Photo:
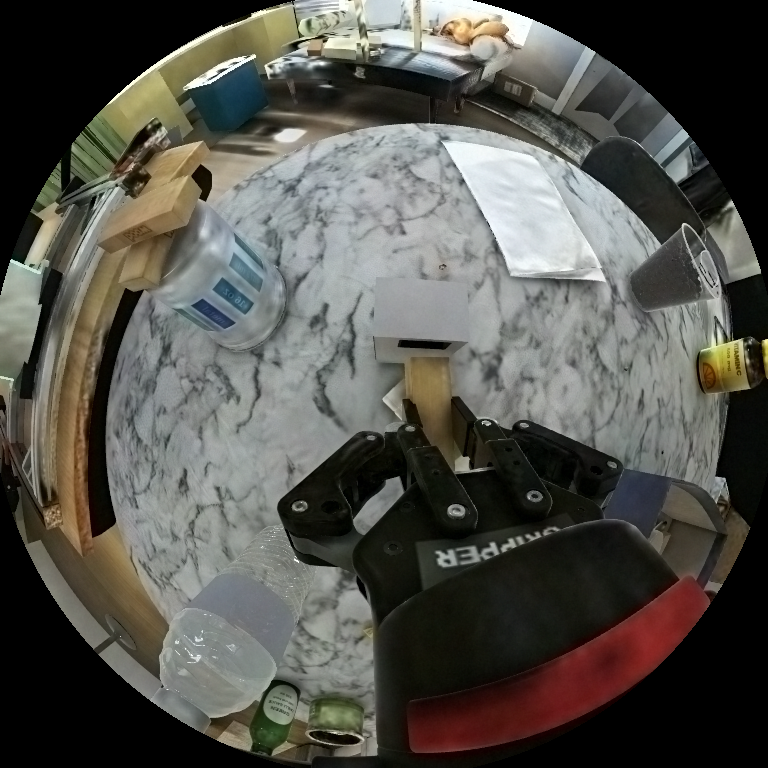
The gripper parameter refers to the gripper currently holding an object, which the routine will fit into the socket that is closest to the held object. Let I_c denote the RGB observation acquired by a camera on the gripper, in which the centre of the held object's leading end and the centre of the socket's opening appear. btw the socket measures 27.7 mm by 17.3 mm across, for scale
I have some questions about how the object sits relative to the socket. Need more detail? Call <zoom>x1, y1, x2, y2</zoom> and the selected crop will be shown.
<zoom>330, 300, 480, 450</zoom>
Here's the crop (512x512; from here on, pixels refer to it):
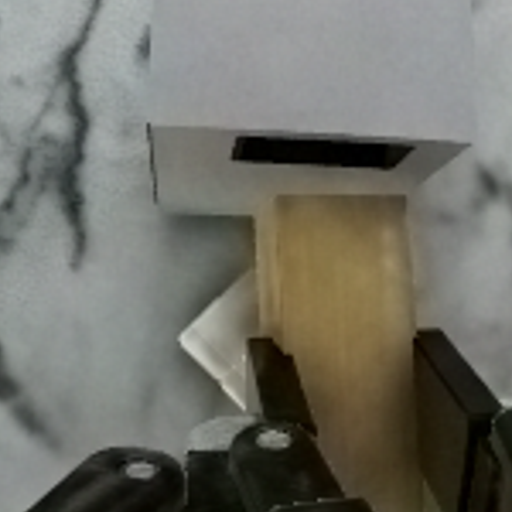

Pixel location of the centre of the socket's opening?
[319, 153]

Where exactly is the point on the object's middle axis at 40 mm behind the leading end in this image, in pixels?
[342, 421]

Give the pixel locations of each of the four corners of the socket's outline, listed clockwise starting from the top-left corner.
[245, 137], [407, 146], [385, 168], [238, 160]

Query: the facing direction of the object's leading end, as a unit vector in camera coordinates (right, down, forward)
[-0.04, -0.99, 0.11]

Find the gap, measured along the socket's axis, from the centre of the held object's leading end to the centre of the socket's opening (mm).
7.3 mm

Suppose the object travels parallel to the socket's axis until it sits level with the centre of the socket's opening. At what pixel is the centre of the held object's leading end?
[329, 163]

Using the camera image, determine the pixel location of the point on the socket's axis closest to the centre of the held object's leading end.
[319, 193]

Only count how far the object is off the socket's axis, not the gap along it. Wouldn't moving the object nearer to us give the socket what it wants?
Yes

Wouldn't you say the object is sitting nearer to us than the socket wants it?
No

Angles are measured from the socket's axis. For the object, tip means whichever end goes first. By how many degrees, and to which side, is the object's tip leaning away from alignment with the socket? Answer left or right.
5 degrees, left

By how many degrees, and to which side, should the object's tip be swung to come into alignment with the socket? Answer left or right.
5 degrees, right

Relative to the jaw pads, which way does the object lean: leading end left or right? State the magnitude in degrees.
0 deg

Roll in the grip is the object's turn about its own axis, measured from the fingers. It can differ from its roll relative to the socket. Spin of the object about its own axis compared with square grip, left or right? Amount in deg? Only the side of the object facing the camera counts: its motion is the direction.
right, 10 deg

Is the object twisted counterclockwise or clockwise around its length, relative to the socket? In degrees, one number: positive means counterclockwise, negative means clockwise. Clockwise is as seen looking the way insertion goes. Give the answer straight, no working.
-10

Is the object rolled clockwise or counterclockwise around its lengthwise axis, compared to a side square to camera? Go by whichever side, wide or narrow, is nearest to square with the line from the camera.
clockwise

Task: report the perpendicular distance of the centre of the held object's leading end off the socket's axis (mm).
7.9 mm
